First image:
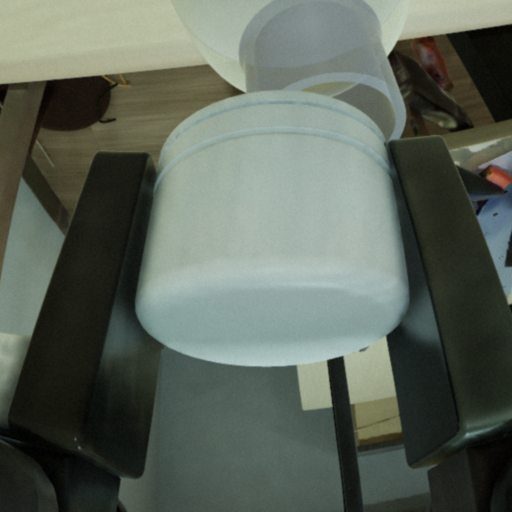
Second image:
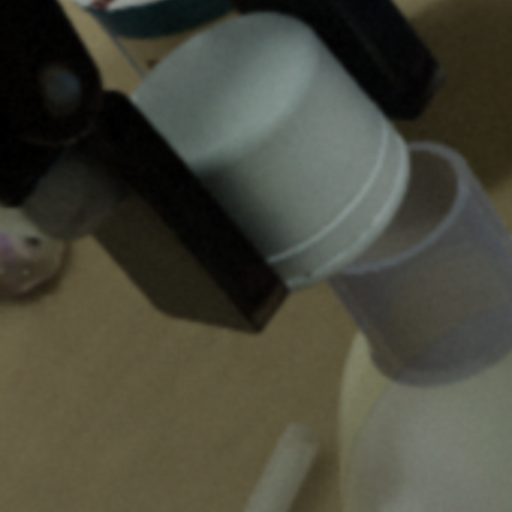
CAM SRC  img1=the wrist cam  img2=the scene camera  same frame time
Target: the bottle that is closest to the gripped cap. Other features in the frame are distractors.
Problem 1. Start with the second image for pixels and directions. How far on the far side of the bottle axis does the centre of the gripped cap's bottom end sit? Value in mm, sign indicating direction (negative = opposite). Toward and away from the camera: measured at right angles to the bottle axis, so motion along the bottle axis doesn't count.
-2.8

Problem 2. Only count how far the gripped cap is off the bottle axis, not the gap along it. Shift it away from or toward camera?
Away

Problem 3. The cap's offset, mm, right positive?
-8.8 mm

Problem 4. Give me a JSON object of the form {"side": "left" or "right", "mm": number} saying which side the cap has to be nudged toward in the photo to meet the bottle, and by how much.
{"side": "right", "mm": 8.8}

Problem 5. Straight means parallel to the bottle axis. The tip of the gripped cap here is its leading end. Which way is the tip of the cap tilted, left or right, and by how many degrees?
Right, 4 degrees

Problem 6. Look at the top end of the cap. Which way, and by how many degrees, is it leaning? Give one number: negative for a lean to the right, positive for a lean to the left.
+4°
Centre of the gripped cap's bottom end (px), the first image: (273, 172)
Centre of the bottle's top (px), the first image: (328, 134)
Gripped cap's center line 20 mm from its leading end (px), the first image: (277, 306)
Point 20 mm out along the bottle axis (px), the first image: (351, 248)
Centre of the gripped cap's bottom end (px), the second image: (308, 209)
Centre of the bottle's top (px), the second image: (384, 206)
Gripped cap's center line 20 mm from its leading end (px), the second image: (230, 106)
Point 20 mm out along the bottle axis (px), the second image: (320, 100)
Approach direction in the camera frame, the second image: [0.46, 0.69, 0.55]
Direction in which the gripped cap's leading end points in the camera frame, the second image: [0.52, 0.66, 0.54]
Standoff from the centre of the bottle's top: 8.2 mm
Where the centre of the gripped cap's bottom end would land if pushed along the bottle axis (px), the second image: (334, 251)
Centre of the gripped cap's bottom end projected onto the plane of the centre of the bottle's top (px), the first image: (269, 129)

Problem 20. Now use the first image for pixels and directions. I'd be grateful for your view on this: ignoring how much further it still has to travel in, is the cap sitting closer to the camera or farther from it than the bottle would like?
closer

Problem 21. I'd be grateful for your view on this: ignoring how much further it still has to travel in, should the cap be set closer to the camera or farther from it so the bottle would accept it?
farther

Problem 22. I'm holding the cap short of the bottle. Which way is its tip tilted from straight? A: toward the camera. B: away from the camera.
B

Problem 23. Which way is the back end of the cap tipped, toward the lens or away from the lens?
Toward the lens
